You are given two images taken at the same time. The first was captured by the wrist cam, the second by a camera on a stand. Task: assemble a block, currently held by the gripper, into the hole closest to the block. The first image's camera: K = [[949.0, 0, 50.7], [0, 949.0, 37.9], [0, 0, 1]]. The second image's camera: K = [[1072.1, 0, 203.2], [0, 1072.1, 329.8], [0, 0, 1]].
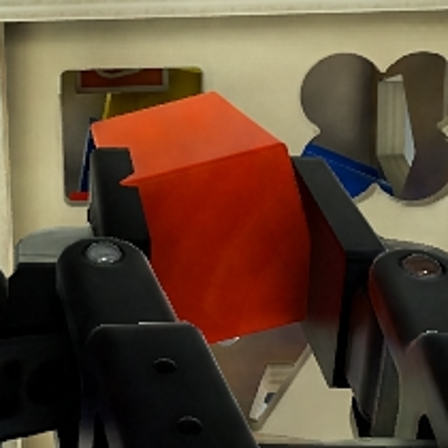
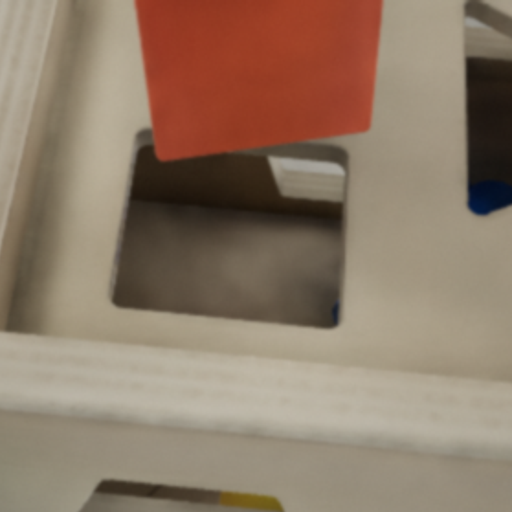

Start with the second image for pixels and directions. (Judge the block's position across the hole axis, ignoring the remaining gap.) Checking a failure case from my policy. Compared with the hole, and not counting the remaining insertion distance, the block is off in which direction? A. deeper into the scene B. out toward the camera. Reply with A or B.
A
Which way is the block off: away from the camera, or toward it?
away
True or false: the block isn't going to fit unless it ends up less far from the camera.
True
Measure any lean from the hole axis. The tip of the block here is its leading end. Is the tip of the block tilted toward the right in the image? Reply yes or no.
yes
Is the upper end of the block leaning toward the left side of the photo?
Yes
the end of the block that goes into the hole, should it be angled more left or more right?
left
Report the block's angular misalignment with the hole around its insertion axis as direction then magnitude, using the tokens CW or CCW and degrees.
CCW 14
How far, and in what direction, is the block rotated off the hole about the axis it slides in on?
14 degrees counterclockwise
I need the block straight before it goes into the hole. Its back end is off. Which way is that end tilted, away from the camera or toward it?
Away from the camera.
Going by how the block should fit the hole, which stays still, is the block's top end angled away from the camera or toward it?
The top end is angled 4 degrees away from the camera.
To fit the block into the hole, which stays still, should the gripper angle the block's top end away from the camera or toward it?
Angle the top end 4 degrees toward the camera.
